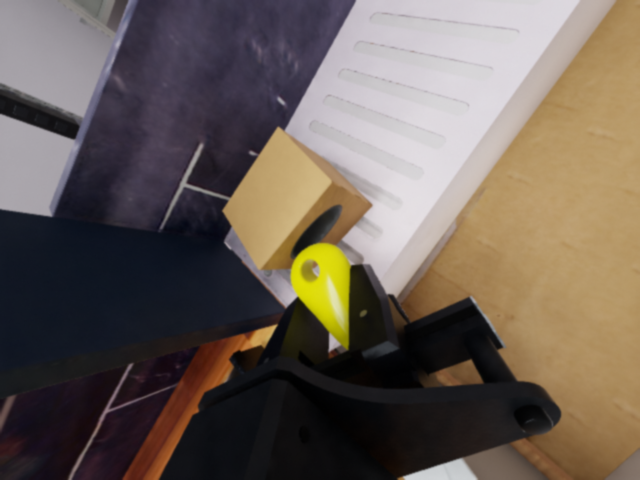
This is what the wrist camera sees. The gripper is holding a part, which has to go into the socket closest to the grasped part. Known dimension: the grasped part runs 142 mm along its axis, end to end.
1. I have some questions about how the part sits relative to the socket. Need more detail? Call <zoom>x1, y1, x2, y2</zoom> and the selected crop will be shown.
<zoom>200, 200, 360, 360</zoom>
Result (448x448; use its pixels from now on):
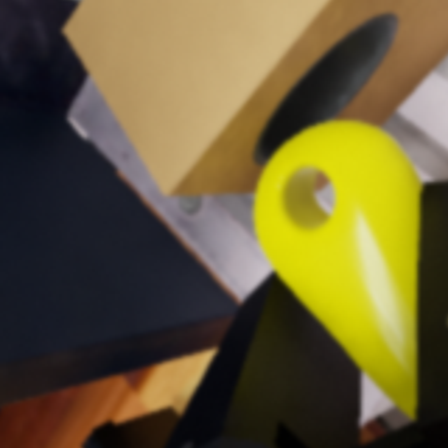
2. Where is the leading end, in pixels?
(292, 140)
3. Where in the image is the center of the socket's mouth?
(324, 93)
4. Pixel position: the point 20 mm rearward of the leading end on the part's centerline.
(352, 235)
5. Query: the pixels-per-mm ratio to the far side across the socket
2.5
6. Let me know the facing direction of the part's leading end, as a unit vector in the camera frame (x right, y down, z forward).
[-0.53, -0.81, 0.26]
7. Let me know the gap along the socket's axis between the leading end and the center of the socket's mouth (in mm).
3.6
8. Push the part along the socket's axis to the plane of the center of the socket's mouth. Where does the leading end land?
(281, 126)
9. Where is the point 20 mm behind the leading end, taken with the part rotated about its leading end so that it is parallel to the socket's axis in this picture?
(357, 227)
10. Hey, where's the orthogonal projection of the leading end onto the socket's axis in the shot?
(335, 107)
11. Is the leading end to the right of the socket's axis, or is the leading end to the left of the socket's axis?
left
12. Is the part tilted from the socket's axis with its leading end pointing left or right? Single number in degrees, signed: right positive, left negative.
5
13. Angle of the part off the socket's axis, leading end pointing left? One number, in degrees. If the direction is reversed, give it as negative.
-5
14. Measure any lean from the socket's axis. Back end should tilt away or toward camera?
toward
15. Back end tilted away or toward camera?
away
